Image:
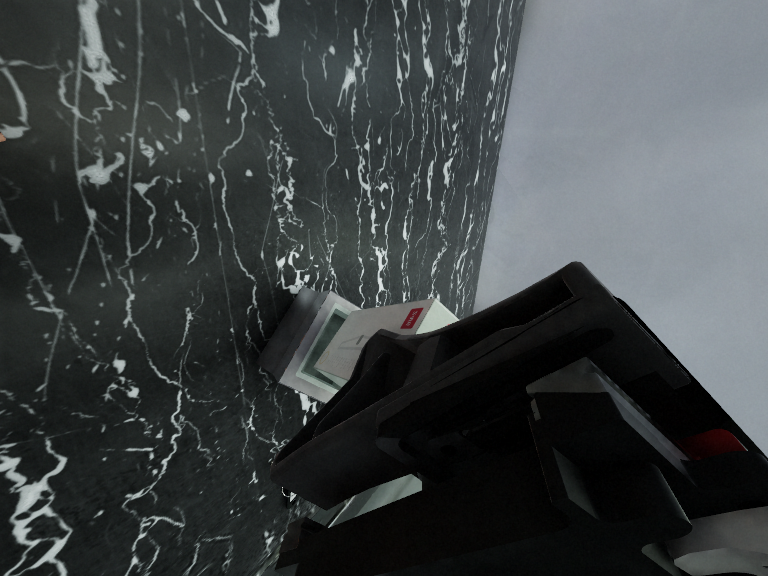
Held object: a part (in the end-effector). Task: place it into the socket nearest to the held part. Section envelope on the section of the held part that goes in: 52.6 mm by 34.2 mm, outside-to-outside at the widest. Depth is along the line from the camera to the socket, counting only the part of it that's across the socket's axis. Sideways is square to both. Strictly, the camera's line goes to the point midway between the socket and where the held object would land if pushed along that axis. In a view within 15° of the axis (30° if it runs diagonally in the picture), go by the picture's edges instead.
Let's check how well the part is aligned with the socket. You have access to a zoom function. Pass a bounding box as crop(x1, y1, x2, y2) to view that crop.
crop(280, 280, 420, 420)
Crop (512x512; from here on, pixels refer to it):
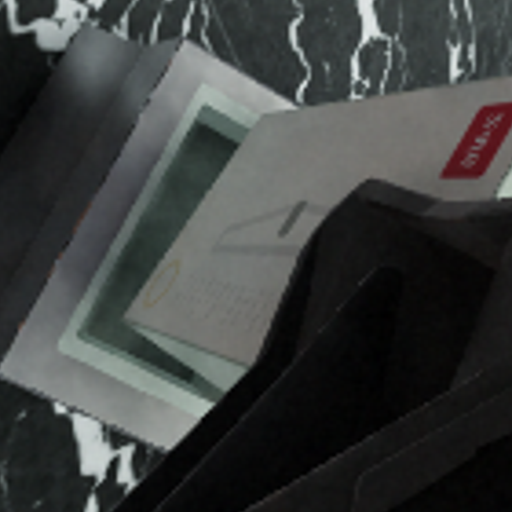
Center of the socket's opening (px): [214, 254]
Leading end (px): [254, 256]
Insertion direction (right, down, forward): [-0.43, 0.08, 0.90]
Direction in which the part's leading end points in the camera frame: [-0.47, 0.12, 0.88]
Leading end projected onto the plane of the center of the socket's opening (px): [246, 254]

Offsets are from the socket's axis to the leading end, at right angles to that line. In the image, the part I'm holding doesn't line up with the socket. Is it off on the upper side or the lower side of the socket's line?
upper

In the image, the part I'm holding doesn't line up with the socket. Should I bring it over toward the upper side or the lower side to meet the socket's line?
lower

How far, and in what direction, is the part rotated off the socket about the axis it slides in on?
8 degrees clockwise

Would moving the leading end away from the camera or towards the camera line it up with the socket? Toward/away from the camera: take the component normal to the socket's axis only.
Towards

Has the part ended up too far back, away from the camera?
Yes
